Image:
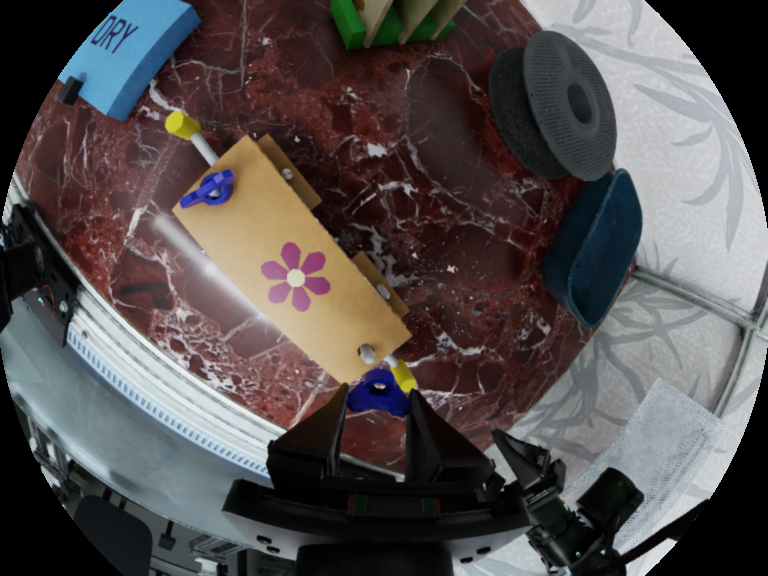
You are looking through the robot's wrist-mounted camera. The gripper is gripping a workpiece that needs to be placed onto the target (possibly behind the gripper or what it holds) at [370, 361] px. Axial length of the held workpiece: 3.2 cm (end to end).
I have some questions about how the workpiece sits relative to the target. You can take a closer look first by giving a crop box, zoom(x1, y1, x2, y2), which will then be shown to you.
zoom(330, 330, 430, 430)
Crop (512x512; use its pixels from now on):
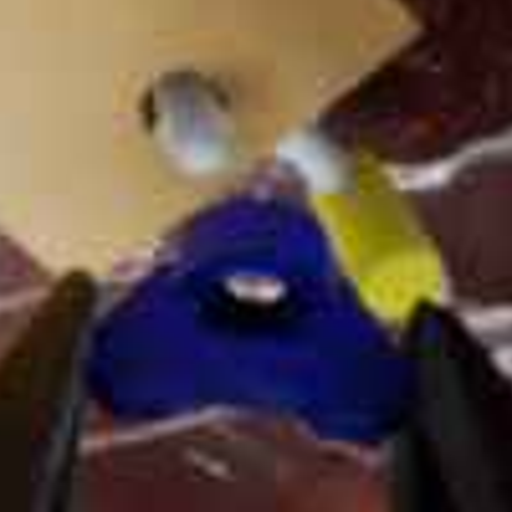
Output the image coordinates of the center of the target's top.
[207, 160]
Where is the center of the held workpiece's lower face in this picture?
[252, 258]
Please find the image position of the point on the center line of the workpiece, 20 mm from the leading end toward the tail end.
[249, 356]
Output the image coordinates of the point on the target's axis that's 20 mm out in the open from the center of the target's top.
[237, 239]
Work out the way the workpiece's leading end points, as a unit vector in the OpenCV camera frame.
[0.01, -0.30, 0.95]
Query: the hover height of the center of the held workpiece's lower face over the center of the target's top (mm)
29.8
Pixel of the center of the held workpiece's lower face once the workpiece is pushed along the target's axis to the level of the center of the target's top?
[204, 138]
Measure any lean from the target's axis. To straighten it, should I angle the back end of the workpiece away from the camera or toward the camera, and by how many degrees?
Away from the camera, 6 degrees
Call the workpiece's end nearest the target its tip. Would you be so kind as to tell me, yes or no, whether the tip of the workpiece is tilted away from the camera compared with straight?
Yes
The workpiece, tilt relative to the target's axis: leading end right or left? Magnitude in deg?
14 degrees right
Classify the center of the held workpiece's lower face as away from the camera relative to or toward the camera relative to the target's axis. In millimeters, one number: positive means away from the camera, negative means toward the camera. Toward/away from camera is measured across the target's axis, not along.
-4.2
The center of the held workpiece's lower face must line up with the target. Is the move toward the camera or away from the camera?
Away
